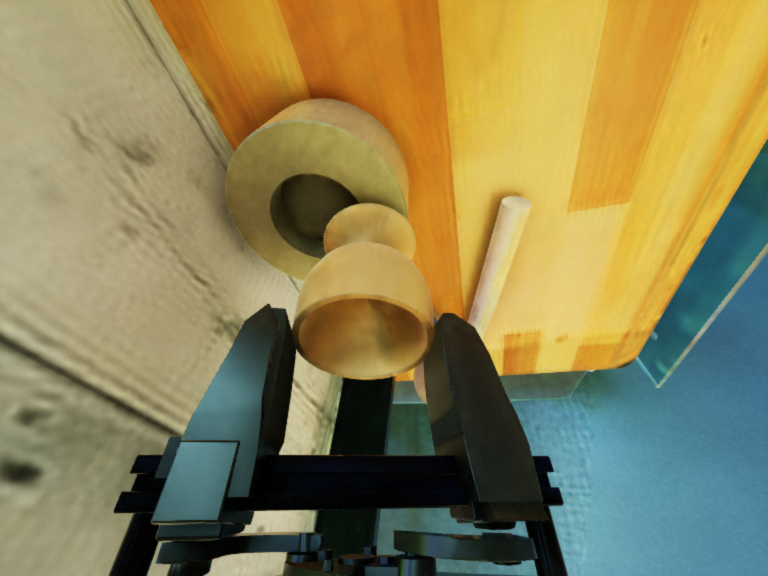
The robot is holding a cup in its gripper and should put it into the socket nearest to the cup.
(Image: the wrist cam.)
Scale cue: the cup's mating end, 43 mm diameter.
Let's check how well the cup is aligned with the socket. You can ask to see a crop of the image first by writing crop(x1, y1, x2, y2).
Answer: crop(160, 130, 500, 470)
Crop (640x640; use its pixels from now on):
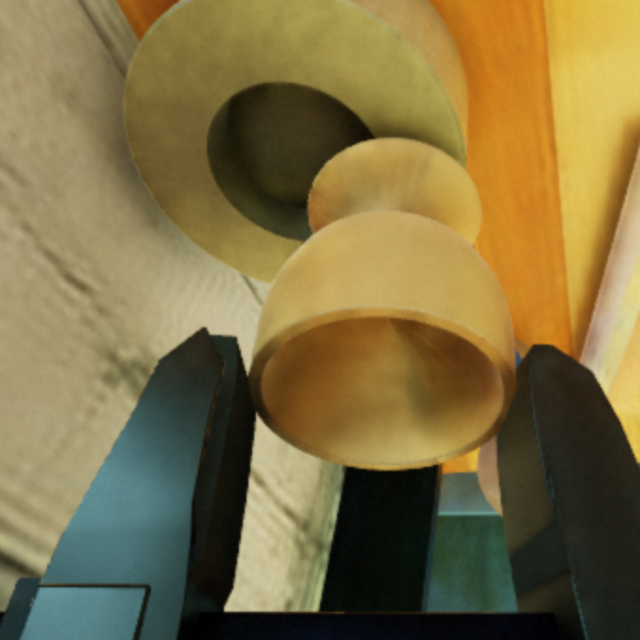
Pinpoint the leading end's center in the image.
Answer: [395, 213]
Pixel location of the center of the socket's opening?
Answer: [297, 170]
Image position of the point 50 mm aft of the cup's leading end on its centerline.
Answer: [385, 368]
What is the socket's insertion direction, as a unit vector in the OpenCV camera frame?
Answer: [0.07, -0.68, 0.73]
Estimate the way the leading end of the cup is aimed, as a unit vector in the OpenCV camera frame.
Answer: [0.00, -0.68, 0.73]
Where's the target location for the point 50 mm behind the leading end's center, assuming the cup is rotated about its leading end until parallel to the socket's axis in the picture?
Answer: [366, 368]
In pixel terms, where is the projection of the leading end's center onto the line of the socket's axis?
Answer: [294, 177]
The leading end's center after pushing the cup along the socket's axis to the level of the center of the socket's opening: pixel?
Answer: [396, 207]
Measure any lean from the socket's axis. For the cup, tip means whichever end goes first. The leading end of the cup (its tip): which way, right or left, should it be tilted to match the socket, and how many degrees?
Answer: Right, 4°
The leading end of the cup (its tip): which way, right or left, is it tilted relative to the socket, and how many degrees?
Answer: Left, 4°
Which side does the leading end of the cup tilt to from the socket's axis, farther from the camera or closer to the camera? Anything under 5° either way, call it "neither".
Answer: neither
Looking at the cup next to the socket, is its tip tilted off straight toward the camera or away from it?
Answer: Its tip is tilted off away from the camera.
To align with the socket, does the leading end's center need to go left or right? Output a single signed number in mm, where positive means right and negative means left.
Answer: -26
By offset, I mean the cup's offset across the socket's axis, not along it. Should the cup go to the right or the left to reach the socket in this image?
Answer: The left
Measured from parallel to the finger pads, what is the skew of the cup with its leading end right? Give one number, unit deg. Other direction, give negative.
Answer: 2
